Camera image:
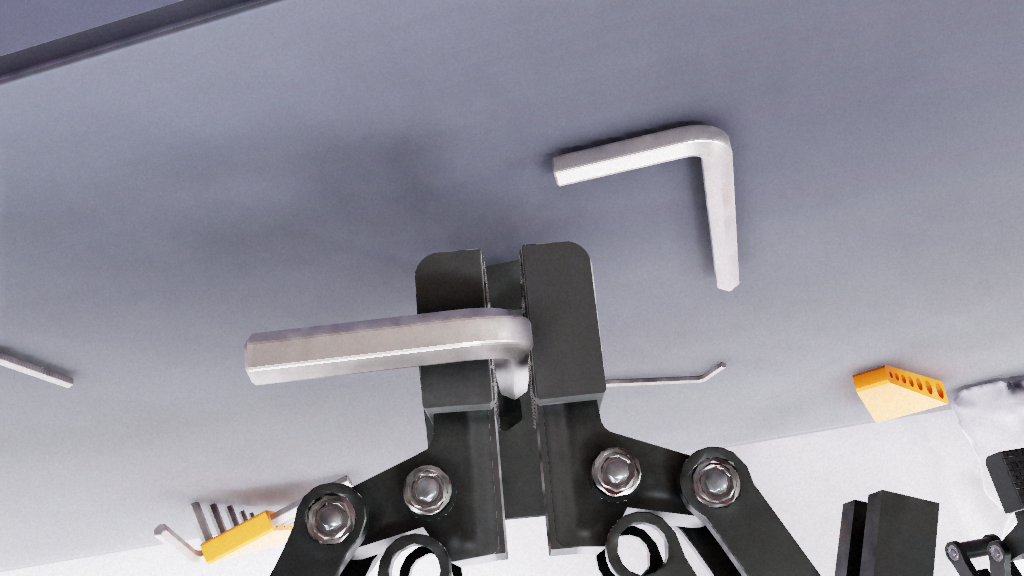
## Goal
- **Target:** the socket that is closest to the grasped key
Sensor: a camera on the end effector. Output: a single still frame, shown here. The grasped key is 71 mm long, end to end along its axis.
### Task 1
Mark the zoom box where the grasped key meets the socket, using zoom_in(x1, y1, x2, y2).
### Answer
zoom_in(440, 280, 600, 440)
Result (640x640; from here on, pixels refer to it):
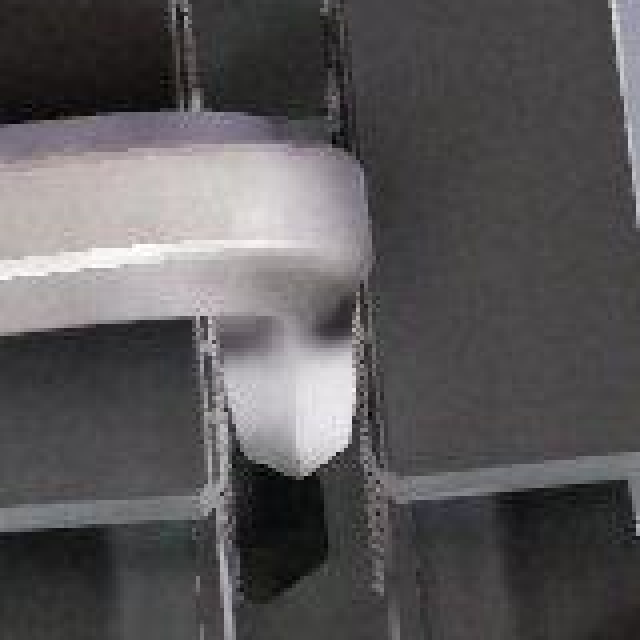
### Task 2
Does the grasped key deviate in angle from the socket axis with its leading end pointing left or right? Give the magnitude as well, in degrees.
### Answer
10 degrees left
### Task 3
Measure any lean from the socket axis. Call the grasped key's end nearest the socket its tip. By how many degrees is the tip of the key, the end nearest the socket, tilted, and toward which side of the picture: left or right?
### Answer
10° to the left
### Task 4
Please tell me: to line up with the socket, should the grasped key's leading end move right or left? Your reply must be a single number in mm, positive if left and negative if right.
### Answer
1.9
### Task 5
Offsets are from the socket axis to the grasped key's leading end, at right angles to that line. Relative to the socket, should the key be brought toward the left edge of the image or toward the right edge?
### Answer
It should be brought toward the left edge.
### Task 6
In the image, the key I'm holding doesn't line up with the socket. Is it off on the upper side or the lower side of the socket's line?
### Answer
upper
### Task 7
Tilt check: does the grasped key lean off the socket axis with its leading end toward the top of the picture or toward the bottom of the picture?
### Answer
Down
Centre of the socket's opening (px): x=253, y=524
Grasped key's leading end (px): x=292, y=418
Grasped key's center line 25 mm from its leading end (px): x=289, y=364
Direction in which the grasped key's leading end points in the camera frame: [0.01, 0.19, 0.98]
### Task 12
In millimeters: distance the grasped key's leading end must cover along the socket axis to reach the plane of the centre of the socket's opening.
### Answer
Can't tell exactly from nearly end-on: about 0 to 16 mm. A side view would settle it.
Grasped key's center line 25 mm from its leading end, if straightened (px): x=167, y=451
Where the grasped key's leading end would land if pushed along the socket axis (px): x=296, y=417
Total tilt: 13 degrees
